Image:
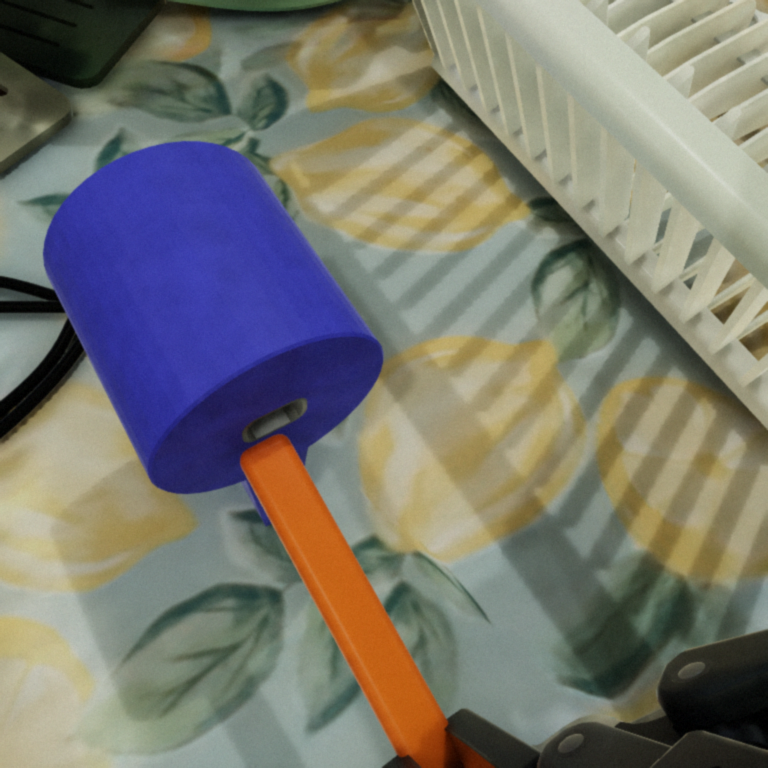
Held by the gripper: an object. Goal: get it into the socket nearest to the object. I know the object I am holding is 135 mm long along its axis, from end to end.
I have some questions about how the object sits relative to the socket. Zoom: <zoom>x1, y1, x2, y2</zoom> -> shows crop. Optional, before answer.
<zoom>130, 360, 360, 590</zoom>
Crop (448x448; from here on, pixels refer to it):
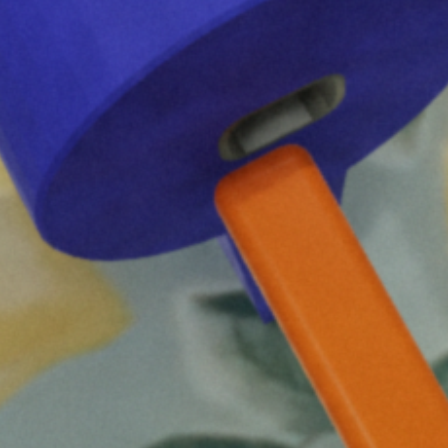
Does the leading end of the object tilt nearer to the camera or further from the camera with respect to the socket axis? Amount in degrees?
9 degrees nearer
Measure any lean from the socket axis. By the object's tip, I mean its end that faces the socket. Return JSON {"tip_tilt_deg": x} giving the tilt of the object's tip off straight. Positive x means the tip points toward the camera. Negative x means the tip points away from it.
{"tip_tilt_deg": 9}
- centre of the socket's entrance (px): (283, 117)
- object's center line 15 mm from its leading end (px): (322, 287)
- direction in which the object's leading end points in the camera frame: [-0.51, -0.84, 0.18]
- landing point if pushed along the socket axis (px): (239, 140)
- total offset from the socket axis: 5.2 mm
